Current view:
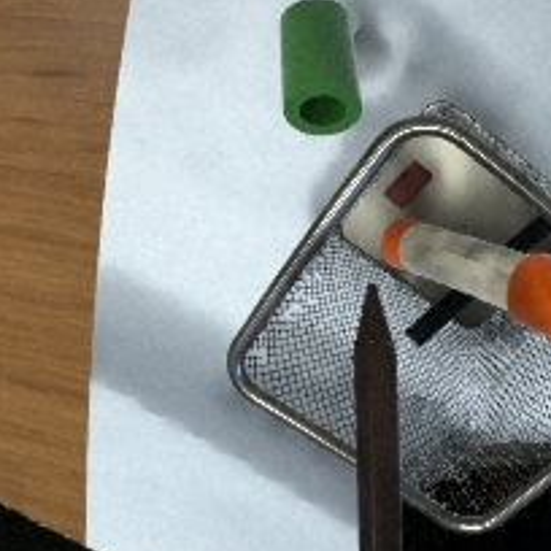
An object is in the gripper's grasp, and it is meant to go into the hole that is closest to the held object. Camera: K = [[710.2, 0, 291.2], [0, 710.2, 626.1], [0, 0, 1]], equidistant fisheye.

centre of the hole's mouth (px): (322,111)
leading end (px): (371,283)
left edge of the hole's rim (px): (299,112)
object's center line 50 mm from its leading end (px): (378,486)
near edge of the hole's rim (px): (320,95)
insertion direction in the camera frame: [-0.03, -1.00, 0.07]
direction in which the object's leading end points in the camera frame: [-0.03, -0.99, -0.14]
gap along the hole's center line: 61.6 mm
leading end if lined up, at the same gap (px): (335,285)
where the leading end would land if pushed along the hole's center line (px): (354,109)

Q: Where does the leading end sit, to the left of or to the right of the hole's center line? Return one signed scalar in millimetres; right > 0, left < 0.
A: 8.8

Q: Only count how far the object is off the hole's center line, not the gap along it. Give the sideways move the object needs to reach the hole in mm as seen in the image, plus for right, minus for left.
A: -8.8 mm

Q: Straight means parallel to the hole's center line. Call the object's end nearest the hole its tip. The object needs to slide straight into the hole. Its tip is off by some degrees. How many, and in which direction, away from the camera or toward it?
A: 12 degrees, toward the camera.

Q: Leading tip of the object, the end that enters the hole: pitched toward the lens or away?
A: Toward the lens

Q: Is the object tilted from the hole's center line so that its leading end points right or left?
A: right

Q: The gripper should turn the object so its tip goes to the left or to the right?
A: So the tip goes to the left.
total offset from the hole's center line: 8.8 mm
